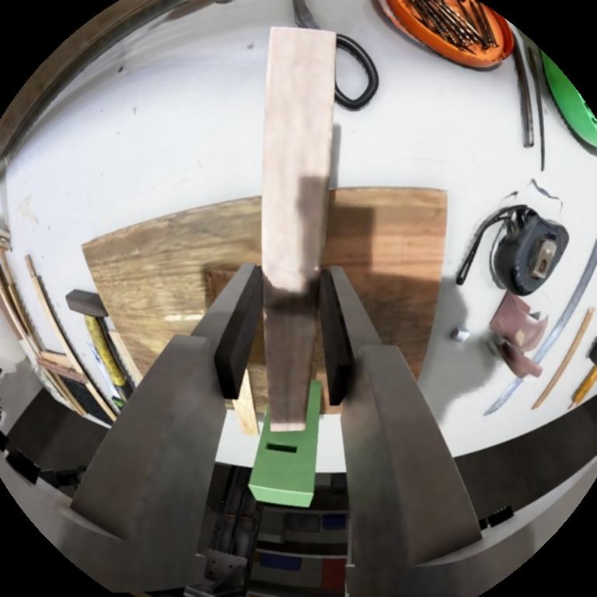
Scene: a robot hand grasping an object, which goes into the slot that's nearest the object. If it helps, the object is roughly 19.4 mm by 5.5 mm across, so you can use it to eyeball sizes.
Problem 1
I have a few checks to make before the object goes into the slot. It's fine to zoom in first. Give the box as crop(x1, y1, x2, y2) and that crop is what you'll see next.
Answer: crop(190, 350, 330, 490)
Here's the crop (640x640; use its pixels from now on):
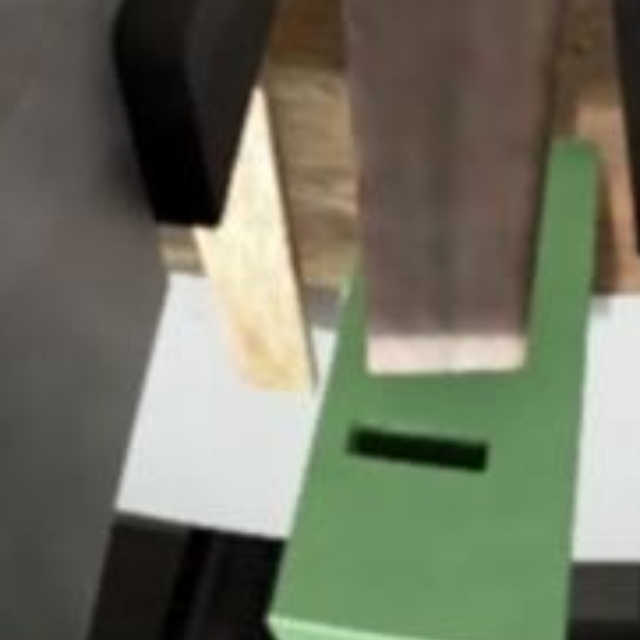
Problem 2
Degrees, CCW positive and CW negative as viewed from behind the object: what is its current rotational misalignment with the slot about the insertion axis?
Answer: 11.4°
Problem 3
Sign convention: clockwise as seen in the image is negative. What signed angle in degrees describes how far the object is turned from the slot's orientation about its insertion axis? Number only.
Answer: 11.4
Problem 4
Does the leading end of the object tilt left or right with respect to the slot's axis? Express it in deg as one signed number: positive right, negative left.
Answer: -0.7
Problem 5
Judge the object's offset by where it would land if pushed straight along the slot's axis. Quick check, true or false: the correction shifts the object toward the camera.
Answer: True
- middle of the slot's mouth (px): (417, 445)
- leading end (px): (446, 354)
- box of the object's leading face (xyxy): [368, 332, 524, 374]
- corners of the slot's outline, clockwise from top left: (351, 417), (490, 435), (485, 473), (343, 454)
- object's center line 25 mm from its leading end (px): (448, 241)
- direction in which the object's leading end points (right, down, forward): [-0.04, 0.88, 0.48]
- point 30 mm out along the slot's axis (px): (411, 345)
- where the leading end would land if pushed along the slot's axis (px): (446, 434)
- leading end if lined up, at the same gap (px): (412, 366)
